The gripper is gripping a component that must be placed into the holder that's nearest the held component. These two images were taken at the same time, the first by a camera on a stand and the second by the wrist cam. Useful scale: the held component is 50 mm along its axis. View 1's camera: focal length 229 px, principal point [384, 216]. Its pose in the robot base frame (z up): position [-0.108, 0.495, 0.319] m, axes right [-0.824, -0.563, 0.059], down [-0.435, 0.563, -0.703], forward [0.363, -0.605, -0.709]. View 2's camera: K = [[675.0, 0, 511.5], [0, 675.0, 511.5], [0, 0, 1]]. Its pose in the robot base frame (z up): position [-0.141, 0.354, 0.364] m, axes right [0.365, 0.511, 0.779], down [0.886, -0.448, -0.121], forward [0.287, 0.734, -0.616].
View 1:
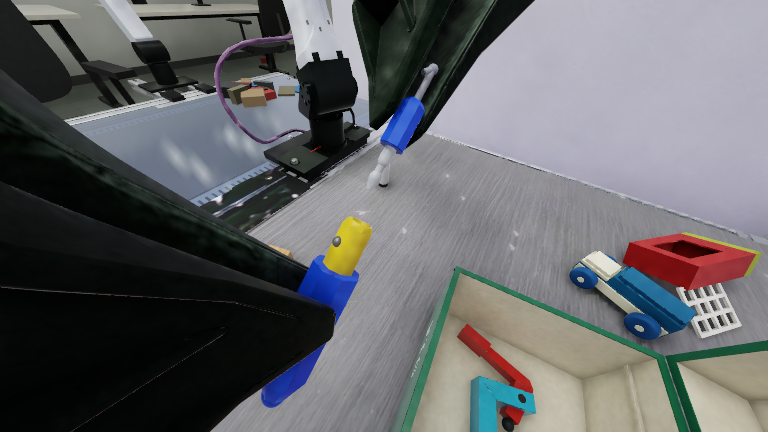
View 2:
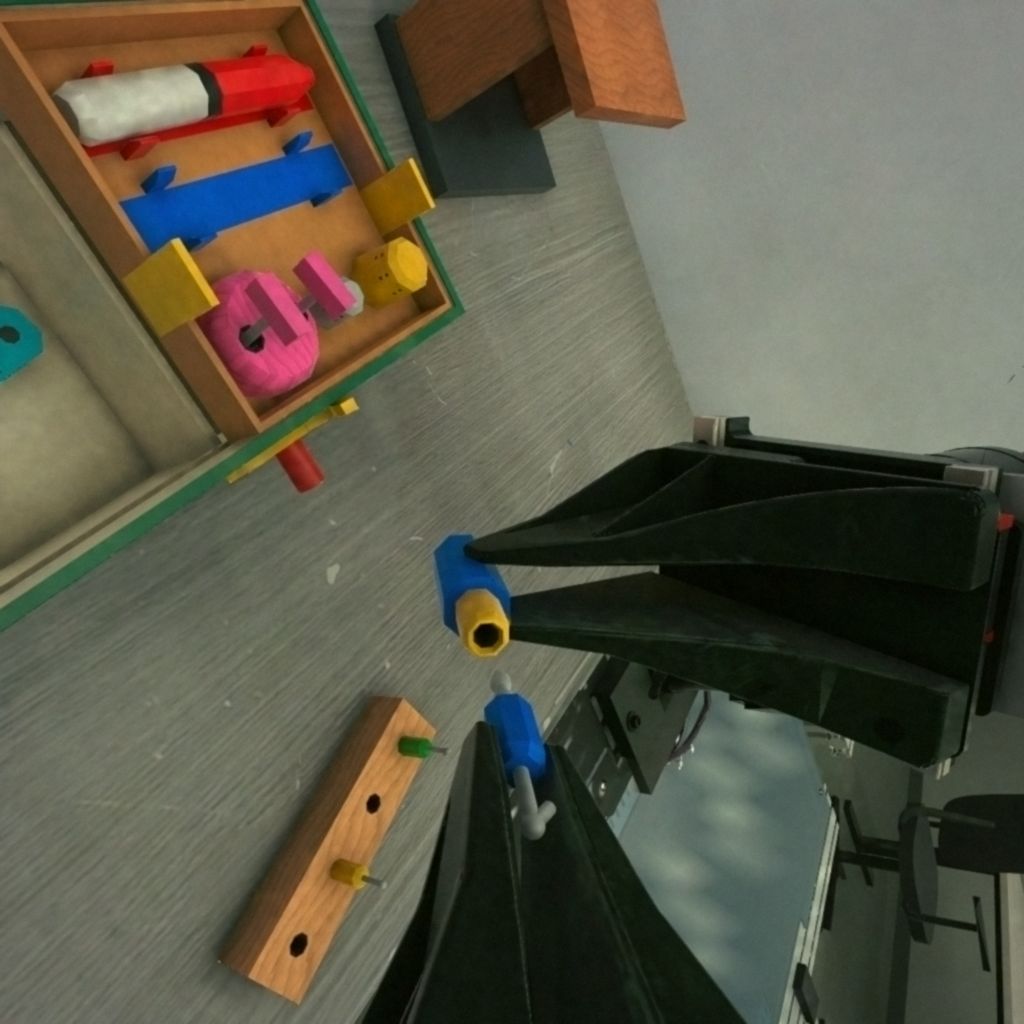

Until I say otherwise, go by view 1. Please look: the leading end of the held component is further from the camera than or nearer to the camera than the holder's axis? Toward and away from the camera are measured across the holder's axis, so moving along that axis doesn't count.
further
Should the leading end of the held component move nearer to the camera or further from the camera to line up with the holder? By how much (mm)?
nearer, 1.5 mm
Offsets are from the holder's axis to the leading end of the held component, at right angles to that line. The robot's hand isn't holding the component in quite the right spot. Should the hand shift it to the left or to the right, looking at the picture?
It should shift it to the right.
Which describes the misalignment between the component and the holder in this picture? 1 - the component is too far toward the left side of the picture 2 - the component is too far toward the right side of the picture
1
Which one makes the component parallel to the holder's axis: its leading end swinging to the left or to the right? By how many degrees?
right, 1°
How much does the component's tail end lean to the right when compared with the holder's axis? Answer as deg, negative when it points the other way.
1
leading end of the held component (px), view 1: [368, 190]
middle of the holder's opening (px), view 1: [360, 222]
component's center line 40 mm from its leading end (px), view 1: [422, 89]
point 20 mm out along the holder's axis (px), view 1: [386, 171]
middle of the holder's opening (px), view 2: [486, 637]
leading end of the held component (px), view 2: [497, 672]
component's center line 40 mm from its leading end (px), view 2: [524, 791]
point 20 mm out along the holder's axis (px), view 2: [497, 680]
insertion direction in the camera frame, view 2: [-0.15, -0.25, 0.96]
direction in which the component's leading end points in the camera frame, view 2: [-0.13, -0.24, 0.96]
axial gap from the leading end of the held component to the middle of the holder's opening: 11.4 mm
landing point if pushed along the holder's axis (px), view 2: [491, 649]
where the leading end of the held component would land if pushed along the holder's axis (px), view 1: [353, 218]
